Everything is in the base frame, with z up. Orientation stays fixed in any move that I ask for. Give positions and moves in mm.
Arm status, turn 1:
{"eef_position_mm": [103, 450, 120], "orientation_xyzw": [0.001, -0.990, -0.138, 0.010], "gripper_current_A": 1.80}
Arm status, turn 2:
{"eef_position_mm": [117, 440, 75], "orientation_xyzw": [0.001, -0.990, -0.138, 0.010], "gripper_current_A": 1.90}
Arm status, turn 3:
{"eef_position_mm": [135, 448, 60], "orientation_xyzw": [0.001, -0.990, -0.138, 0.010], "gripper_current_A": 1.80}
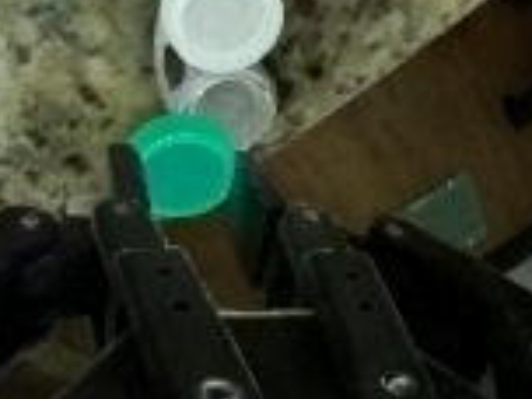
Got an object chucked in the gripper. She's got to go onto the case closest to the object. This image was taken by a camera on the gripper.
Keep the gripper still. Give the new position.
[135, 448, 60]
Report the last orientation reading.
[0.001, -0.990, -0.138, 0.010]
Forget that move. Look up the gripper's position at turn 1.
[103, 450, 120]
